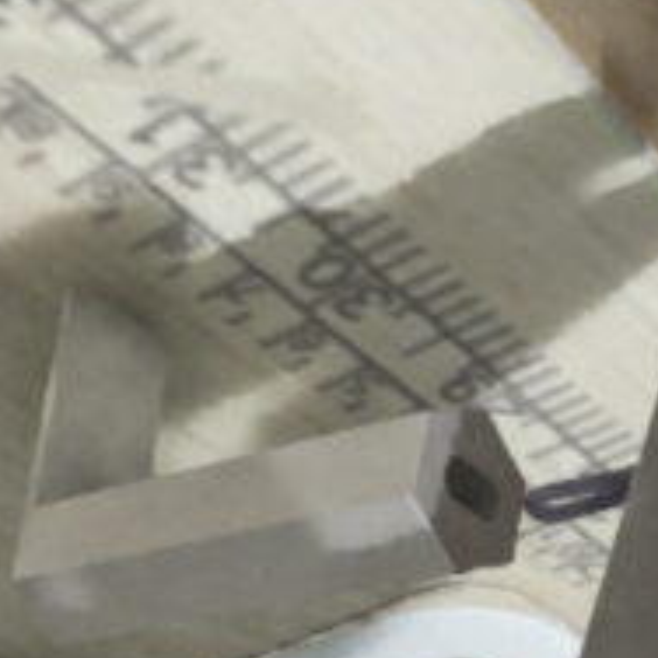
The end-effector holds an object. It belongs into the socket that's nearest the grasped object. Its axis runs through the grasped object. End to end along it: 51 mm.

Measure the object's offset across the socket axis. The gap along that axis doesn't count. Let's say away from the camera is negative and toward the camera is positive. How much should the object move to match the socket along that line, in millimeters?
+1.5 mm
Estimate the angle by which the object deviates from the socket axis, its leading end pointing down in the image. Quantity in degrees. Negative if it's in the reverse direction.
2
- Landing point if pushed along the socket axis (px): (489,518)
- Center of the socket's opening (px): (472,488)
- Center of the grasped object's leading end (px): (526,511)
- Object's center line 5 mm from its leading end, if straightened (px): (573,501)
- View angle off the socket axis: 52°
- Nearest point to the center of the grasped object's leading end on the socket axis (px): (508,480)
